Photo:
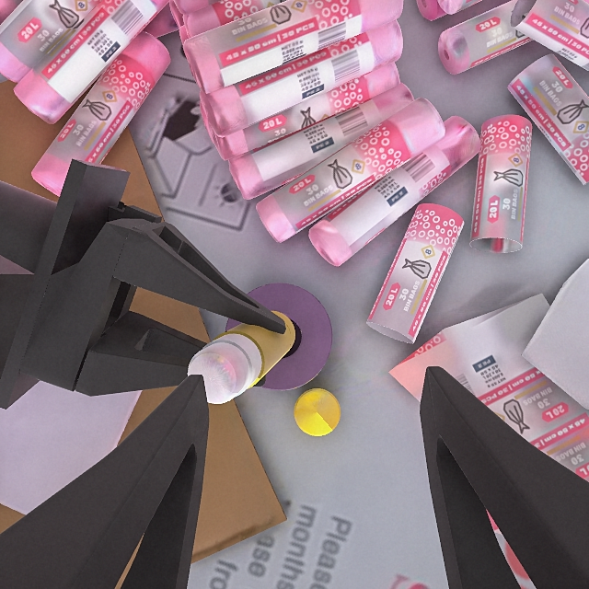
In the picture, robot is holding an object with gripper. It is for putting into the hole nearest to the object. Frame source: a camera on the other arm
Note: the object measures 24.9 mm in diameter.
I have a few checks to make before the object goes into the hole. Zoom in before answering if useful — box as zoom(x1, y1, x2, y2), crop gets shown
zoom(200, 250, 350, 400)
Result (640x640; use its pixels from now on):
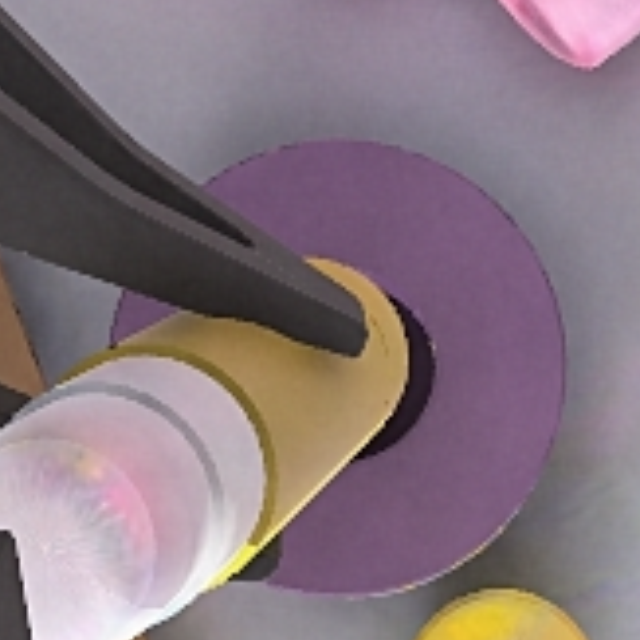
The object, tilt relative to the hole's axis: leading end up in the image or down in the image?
Up
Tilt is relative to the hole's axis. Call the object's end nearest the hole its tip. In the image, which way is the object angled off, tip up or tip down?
Tip up
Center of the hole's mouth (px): (336, 363)
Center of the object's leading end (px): (312, 354)
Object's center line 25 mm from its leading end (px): (262, 390)
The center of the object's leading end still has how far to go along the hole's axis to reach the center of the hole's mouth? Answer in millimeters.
Can't tell exactly from nearly end-on: roughly 0 to 24 mm. A look from the side would settle it.
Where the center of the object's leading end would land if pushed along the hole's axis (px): (322, 369)
